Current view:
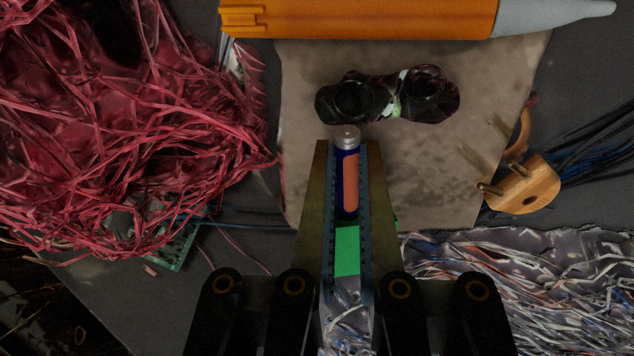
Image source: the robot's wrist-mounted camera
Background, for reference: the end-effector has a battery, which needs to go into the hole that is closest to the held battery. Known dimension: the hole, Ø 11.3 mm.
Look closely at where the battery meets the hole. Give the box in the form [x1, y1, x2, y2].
[290, 130, 420, 260]
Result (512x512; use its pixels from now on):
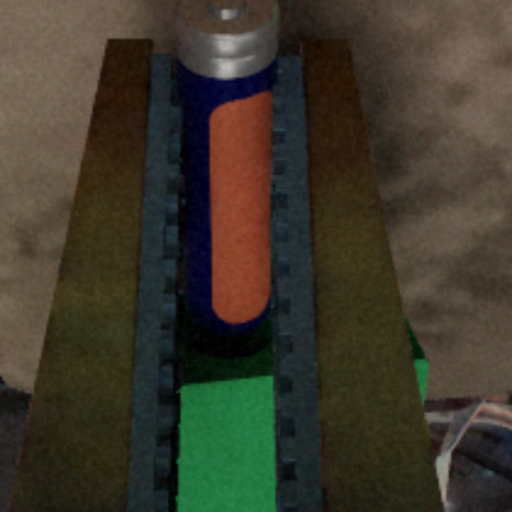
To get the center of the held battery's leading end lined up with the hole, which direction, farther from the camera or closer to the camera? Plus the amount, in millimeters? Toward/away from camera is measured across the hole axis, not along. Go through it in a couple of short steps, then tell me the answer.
Leading end at (228, 305), hole at (227, 327)
Gap along the axis ≈ 1.7 mm
Pushed straight in, it lands at (228, 316)
Its miss has a component of 10.8 px farther from the camera
Scale that way ≈ 5.34 px/mm
Offset = 10.8 / 5.34 = 2.0 mm
=> Closer, 2.0 mm
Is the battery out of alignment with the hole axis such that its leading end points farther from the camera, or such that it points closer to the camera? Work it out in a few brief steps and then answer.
If it were straight, the battery would be seen about 52° from end-on
It's seen about 42° from end-on
Its rear end leans 52 - 42 = 10° closer to the camera, so its leading end points farther from the camera
=> Farther
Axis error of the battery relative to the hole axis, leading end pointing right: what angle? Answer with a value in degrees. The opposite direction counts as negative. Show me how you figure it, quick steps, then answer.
Leading end at (228, 305)
30 mm back along its center line: (227, 111)
If it were straight, that would be at (234, 84)
The difference has a component of 6.5 px left
At about 9.54 px/mm, that's 6.5 / 9.54 = 0.7 mm
Its rear end leans asin(0.7 / 30) = 1° that way, so its leading end points right
=> 1
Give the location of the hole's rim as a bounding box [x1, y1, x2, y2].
[179, 297, 275, 358]
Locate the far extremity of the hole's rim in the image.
(228, 297)
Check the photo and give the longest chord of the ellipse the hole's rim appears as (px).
97 px
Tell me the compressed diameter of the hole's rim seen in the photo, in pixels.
61 px
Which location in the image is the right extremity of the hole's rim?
(276, 328)
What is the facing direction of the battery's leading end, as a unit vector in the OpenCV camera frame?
[0.06, 0.73, 0.68]
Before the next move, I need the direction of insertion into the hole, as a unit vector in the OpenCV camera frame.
[0.02, 0.83, 0.56]
